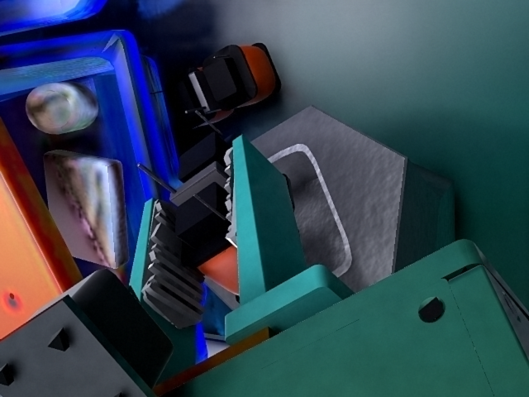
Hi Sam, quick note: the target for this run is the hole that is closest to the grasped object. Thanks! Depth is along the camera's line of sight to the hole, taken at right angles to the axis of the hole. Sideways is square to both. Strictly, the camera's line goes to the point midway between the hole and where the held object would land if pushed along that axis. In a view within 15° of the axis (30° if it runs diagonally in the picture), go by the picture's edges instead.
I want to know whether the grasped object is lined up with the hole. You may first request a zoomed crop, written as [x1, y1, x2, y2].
[110, 97, 410, 397]
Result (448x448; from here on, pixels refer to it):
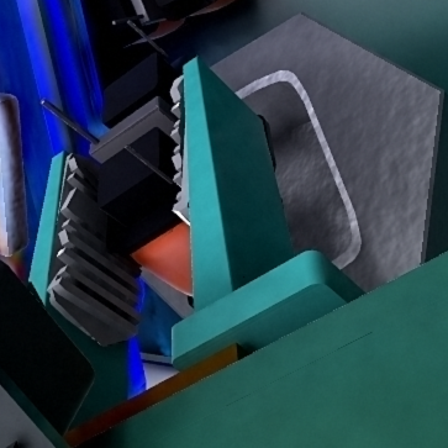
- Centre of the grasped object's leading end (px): [232, 209]
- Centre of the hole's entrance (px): [272, 181]
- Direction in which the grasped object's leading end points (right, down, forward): [0.63, 0.54, 0.56]
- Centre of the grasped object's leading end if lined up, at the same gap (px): [250, 167]
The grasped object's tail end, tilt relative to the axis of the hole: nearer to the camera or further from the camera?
Further
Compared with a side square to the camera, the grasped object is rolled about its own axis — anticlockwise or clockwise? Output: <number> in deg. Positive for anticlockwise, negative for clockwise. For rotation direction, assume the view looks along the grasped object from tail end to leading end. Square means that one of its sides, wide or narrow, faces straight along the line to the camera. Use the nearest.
-31
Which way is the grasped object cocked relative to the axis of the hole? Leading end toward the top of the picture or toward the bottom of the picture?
Down
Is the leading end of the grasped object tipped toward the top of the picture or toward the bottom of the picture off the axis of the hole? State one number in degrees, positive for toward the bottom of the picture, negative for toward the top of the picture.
8
